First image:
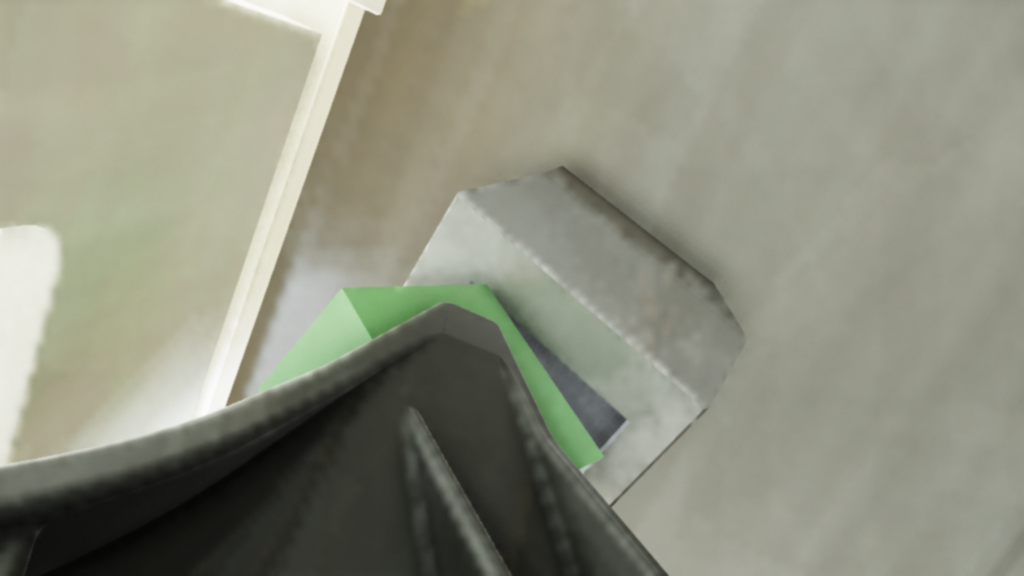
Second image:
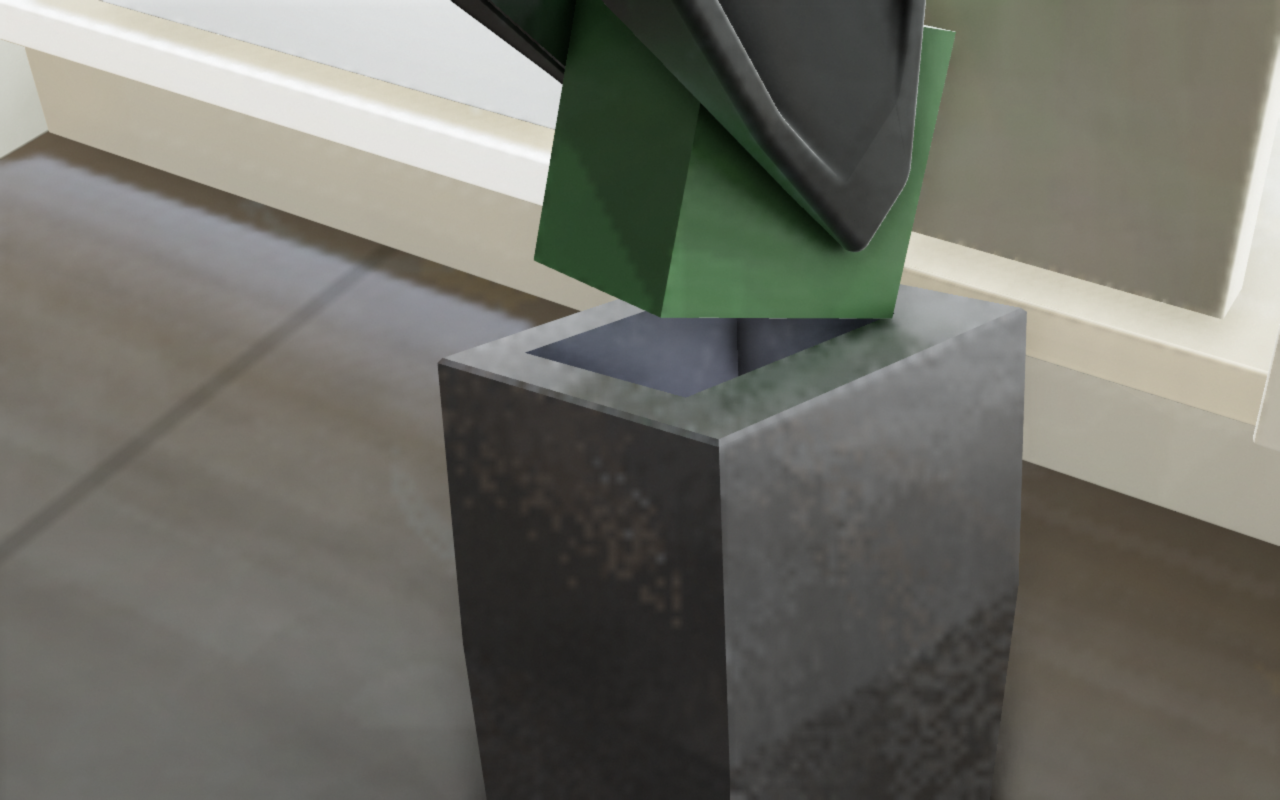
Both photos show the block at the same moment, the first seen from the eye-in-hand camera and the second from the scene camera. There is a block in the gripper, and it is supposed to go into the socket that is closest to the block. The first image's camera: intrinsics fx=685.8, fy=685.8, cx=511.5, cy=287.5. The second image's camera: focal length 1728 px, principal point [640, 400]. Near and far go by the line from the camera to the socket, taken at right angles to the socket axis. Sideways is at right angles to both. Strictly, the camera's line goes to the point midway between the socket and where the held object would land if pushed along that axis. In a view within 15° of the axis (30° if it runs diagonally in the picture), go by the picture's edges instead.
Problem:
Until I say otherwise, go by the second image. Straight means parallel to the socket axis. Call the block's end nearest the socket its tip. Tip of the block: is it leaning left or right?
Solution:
Left.

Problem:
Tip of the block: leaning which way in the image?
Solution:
Left

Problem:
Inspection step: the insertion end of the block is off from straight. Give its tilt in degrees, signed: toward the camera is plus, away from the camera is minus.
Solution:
5°

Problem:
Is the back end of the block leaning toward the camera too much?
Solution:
No

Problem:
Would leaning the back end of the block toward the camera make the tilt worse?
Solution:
No
